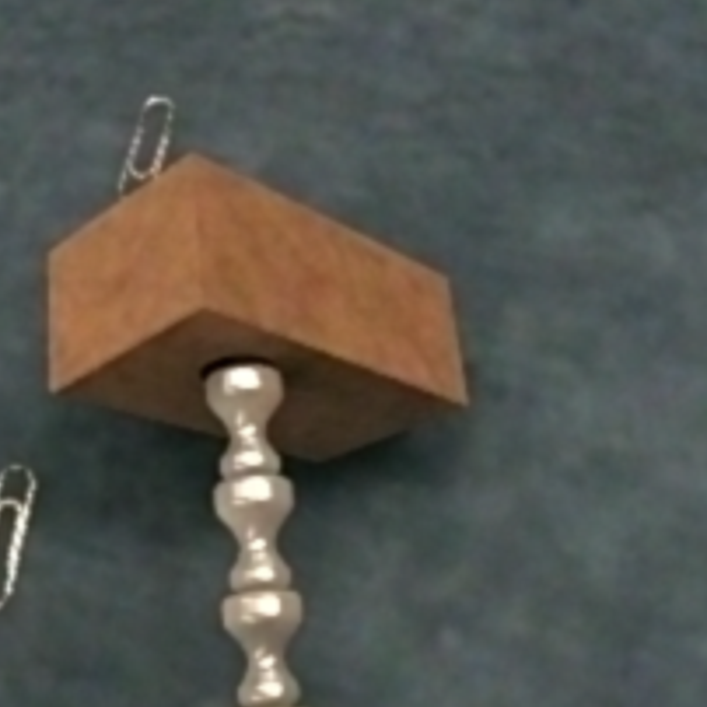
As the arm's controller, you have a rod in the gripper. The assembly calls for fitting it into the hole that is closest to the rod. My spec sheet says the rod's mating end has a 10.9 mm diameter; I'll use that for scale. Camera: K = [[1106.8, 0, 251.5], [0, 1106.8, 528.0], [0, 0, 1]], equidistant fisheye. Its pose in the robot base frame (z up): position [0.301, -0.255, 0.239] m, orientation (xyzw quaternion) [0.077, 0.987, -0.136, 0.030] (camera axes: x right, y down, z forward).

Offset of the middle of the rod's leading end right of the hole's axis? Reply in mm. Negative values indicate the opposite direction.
1
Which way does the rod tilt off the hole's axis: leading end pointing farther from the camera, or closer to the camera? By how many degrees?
Closer, 5°
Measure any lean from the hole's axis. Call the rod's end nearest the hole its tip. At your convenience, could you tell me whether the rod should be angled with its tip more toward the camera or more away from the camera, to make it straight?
Away
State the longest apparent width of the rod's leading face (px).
75 px
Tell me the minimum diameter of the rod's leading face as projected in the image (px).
23 px
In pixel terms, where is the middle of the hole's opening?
x=238, y=371
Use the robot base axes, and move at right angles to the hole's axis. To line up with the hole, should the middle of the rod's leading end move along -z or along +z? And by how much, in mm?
-z, 4 mm
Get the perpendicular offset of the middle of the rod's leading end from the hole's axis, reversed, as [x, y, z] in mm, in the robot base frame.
[0.8, -0.1, -3.9]
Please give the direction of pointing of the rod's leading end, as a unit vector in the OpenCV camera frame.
[-0.08, -0.98, 0.18]
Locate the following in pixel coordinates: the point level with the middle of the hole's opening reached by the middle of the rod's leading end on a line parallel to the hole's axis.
x=241, y=360
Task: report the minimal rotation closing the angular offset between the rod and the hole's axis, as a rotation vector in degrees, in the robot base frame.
[5, 0, 1]
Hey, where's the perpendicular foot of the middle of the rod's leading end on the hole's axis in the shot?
x=239, y=385
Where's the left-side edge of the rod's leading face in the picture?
x=205, y=377
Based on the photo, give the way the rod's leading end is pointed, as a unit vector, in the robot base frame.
[-0.07, -0.99, 0.09]
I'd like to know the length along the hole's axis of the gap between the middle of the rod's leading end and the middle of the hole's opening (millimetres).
2 mm
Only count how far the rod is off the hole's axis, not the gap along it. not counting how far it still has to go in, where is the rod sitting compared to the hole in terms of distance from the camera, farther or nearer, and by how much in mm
nearer, 4 mm
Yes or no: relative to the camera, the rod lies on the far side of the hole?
No
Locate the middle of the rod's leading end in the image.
x=242, y=374
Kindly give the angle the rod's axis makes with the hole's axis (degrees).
5°
